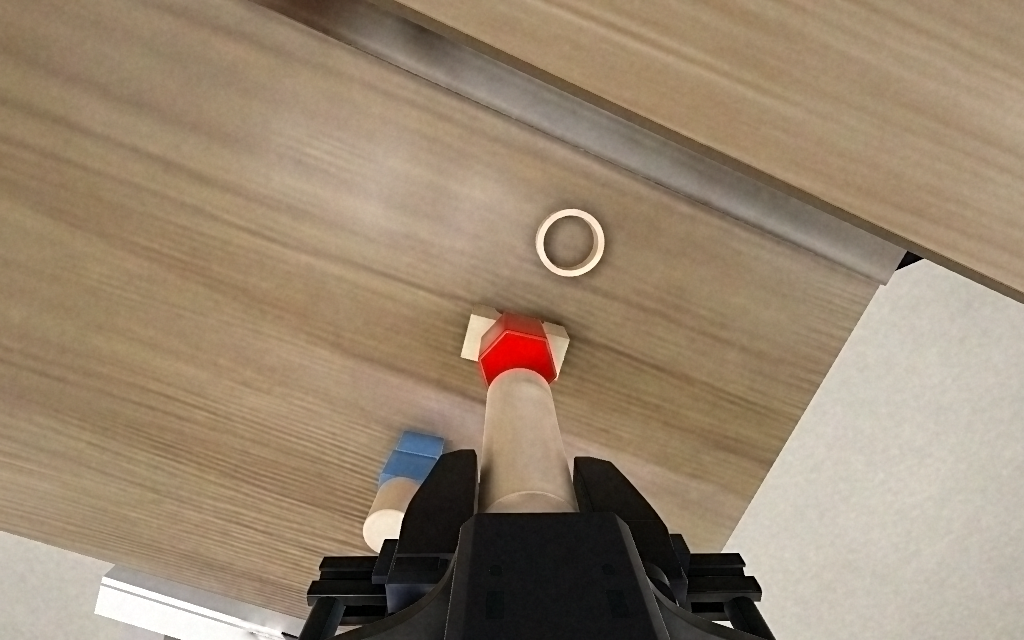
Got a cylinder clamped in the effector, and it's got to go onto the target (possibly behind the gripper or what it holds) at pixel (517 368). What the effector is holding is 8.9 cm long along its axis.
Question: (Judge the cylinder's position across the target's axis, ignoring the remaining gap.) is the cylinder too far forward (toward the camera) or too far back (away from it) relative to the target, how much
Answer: too far back, 4 mm
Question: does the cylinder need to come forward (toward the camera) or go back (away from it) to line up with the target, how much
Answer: forward, 4 mm
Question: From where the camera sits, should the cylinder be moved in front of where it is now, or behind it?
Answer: in front
